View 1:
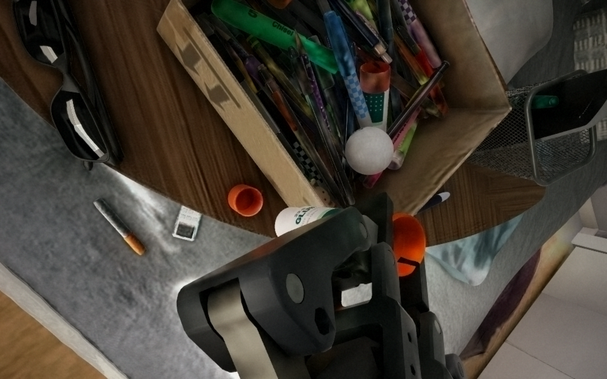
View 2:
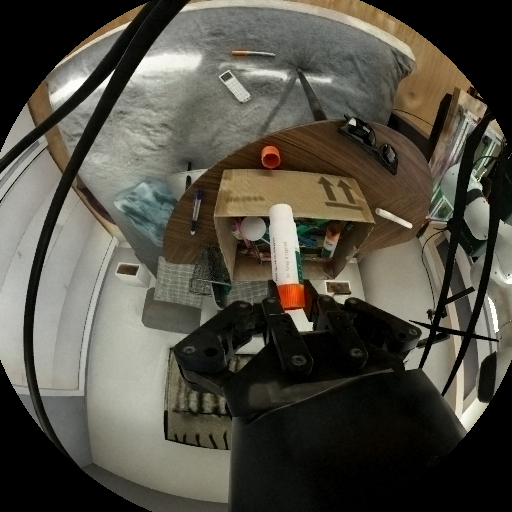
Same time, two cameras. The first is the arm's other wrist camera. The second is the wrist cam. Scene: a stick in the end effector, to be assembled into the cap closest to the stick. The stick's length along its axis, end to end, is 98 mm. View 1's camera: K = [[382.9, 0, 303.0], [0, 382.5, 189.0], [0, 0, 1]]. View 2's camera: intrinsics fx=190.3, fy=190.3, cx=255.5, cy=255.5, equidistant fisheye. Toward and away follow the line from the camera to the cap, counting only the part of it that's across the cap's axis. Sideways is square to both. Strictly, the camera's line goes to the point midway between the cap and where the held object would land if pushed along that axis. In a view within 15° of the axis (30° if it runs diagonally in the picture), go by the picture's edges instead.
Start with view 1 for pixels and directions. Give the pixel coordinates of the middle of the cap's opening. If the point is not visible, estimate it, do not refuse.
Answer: (249, 201)
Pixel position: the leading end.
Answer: (291, 225)
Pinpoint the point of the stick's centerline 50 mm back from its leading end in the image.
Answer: (336, 233)
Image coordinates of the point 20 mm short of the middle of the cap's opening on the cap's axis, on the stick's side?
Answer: (256, 205)
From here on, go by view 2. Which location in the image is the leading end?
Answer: (280, 210)
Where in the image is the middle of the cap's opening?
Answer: (271, 160)
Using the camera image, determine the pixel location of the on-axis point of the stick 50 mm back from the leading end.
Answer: (285, 255)
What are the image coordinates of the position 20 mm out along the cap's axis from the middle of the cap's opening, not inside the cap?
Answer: (272, 168)
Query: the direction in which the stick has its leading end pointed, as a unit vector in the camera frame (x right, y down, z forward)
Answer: [-0.04, -0.92, 0.38]
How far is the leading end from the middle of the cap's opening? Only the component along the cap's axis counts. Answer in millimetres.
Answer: Unclear from this far: about 87 to 122 mm. A closer look would help.
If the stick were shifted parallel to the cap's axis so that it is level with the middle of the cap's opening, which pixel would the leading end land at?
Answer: (273, 159)
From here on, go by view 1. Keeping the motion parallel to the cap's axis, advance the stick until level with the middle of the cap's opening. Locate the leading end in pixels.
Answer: (244, 201)
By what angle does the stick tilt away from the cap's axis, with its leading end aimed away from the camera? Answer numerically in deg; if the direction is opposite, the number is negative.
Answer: -1.4
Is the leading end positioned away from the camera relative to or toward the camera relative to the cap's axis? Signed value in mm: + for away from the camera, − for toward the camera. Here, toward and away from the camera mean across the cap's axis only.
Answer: -4
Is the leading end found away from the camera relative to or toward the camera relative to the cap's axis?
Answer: toward
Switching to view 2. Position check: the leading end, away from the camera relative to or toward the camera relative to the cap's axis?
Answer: toward
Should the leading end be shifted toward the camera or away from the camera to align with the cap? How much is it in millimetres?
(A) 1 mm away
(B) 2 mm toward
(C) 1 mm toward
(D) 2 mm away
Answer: D
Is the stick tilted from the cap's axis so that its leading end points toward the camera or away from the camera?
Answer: toward
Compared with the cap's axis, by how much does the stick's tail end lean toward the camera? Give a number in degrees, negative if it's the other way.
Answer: -8.5
